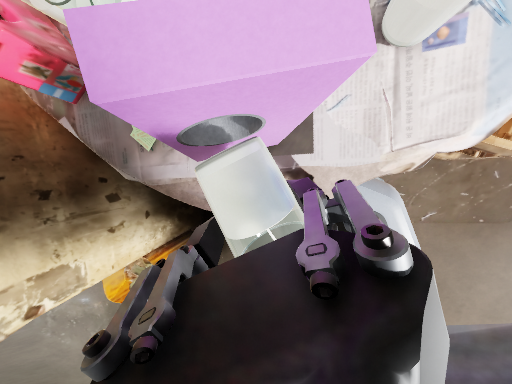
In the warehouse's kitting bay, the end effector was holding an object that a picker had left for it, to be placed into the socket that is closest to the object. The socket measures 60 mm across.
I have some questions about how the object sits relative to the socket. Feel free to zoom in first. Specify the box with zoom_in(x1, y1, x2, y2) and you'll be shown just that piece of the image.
zoom_in(70, 50, 330, 310)
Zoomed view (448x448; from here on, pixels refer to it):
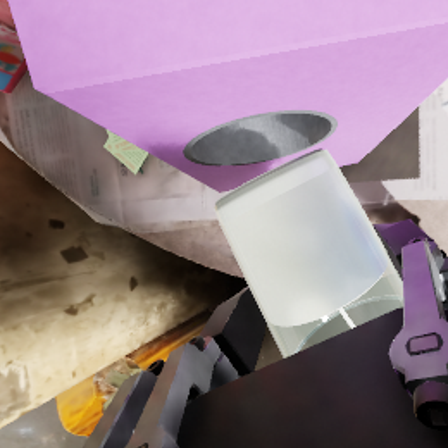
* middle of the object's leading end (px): (269, 176)
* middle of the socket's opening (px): (264, 143)
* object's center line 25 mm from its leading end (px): (296, 228)
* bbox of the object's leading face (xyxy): [211, 146, 325, 204]
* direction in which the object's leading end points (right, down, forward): [-0.45, -0.87, -0.21]
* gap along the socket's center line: 14.6 mm
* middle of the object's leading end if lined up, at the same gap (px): (272, 176)
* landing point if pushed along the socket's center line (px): (261, 141)
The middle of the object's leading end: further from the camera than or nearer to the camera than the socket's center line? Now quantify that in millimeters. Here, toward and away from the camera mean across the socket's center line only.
Can't tell exactly from this view: probably between 8.0 mm nearer and 3.0 mm further. A closer look or another angle would help.
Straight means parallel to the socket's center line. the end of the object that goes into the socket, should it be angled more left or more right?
right
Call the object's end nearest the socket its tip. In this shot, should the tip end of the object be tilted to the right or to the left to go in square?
It should be tilted to the right.
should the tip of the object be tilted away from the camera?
yes
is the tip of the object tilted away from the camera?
no
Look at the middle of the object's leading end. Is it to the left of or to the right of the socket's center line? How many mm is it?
1.1 mm left
